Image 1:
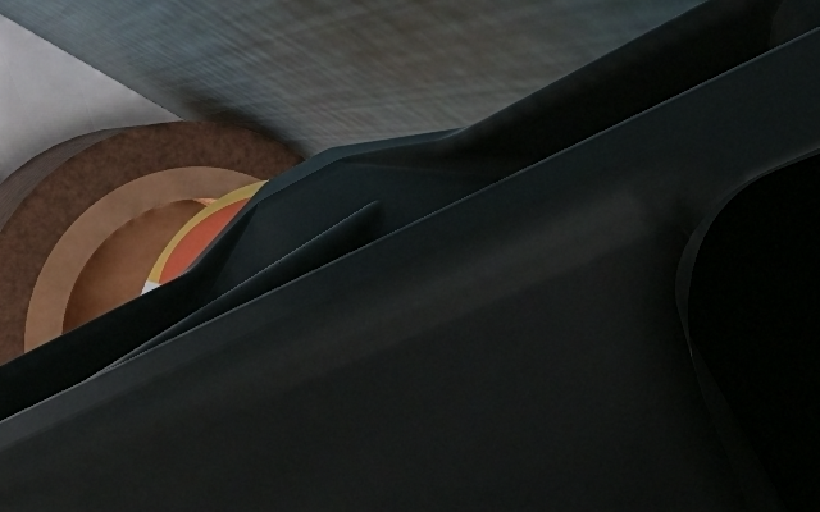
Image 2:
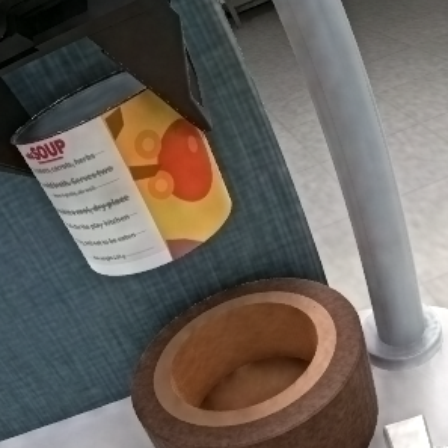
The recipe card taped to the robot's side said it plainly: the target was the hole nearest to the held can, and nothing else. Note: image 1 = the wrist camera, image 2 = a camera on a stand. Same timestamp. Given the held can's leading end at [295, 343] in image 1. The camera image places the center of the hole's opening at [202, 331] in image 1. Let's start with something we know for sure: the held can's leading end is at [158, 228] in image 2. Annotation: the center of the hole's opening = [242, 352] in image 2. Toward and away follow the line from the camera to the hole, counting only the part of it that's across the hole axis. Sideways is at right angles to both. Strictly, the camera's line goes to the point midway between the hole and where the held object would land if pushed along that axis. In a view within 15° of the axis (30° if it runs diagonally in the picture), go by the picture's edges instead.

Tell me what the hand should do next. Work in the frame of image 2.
Move the held can 10.5 mm right and 5.9 mm towards the camera. Then guide it straight in.
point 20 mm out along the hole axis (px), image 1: [235, 346]
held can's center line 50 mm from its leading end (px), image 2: [98, 110]
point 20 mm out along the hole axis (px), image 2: [227, 315]
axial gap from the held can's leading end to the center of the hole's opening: 64.2 mm
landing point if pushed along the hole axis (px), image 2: [216, 354]
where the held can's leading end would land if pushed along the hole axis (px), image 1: [172, 295]

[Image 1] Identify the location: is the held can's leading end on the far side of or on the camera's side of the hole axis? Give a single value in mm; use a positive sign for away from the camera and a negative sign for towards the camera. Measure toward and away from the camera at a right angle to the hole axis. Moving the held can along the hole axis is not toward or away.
-10.9

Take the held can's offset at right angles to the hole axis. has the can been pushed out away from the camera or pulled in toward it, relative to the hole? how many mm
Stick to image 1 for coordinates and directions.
pulled in toward the camera, 10.9 mm
